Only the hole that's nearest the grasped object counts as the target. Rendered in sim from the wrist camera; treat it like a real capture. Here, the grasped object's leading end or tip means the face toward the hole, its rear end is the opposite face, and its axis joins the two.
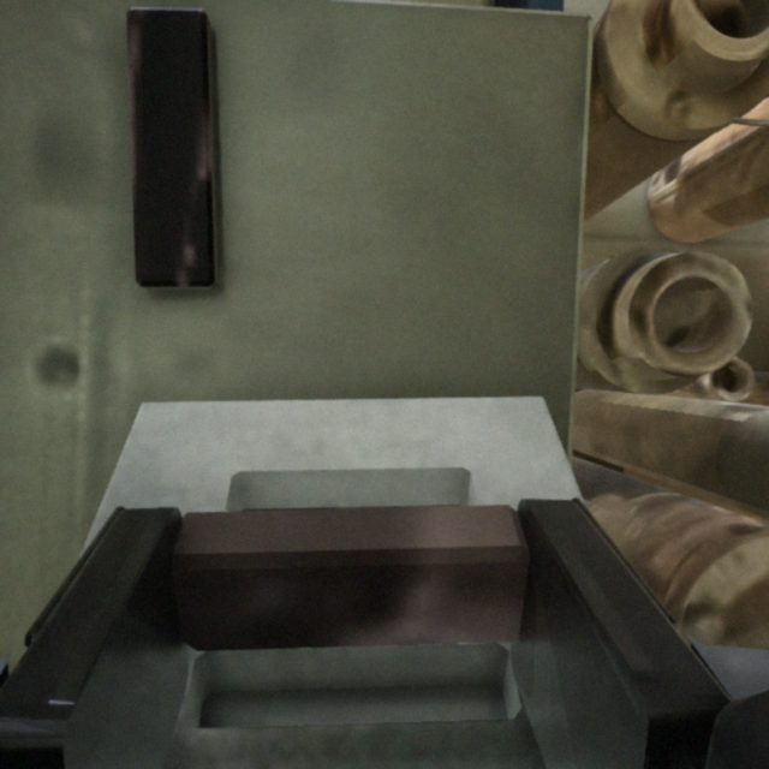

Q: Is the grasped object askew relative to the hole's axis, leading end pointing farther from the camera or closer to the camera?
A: Closer

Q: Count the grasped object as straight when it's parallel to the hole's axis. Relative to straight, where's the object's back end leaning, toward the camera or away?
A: It's leaning away from the camera.

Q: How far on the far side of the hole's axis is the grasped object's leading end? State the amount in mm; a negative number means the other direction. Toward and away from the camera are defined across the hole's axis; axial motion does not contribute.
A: 0.4

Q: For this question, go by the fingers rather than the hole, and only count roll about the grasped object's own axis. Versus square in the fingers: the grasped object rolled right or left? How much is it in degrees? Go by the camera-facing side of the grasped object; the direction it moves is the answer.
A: Left, 0.5 degrees
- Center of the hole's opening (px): x=353, y=683
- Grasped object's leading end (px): x=355, y=622
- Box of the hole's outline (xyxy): [181, 642, 523, 729]
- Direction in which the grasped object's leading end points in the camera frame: [0.00, 0.87, 0.50]
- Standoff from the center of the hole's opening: 10.7 mm
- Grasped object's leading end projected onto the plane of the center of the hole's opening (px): x=356, y=680
